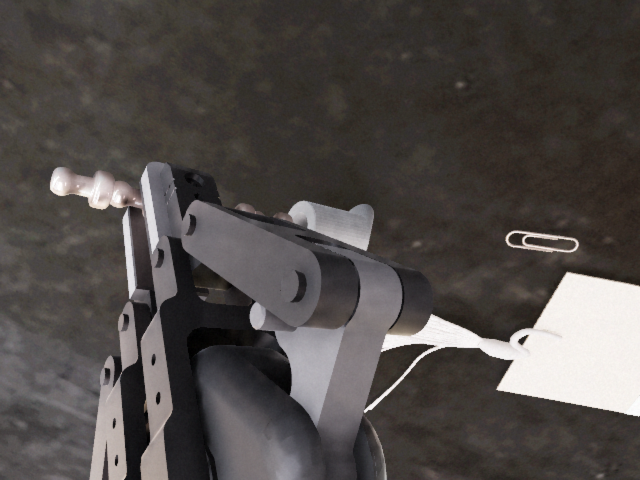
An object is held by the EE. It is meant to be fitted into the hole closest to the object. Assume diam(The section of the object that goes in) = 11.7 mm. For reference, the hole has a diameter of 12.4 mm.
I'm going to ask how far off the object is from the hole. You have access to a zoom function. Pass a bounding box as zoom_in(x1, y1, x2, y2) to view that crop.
zoom_in(250, 190, 350, 290)
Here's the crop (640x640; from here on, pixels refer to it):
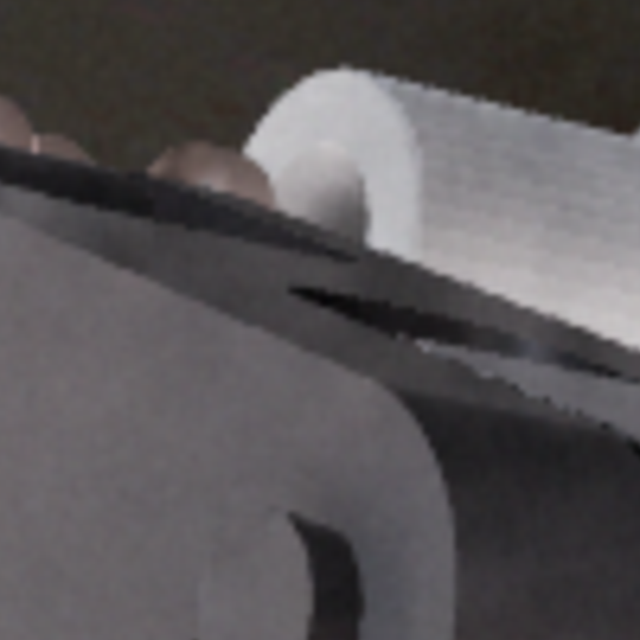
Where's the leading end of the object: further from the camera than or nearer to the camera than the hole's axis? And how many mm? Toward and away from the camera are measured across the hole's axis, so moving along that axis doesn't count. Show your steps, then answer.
Leading end at (236, 250), hole at (309, 243)
Gap along the axis ≈ 5.7 mm
Pushed straight in, it lands at (314, 266)
Its miss has a component of 9.8 px nearer to the camera
Scale that way ≈ 8.99 px/mm
Offset = 9.8 / 8.99 = 1.1 mm
Answer: Nearer, 1.1 mm
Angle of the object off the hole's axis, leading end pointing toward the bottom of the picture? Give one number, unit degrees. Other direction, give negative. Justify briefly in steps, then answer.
Leading end at (236, 250)
10 mm back along its center line: (92, 218)
If it were straight, that would be at (93, 221)
The difference has a component of 2.5 px toward the top of the picture
At about 17.22 px/mm, that's 2.5 / 17.22 = 0.1 mm
Its back end leans asin(0.1 / 10) = 1° that way, so its leading end points toward the bottom of the picture
Answer: 1
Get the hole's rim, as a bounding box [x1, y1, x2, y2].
[252, 143, 368, 343]
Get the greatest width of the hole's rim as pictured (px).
202 px
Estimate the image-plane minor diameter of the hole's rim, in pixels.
111 px
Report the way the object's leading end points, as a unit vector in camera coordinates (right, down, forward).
[0.80, 0.17, 0.57]
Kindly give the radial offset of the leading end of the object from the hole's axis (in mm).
1.7 mm
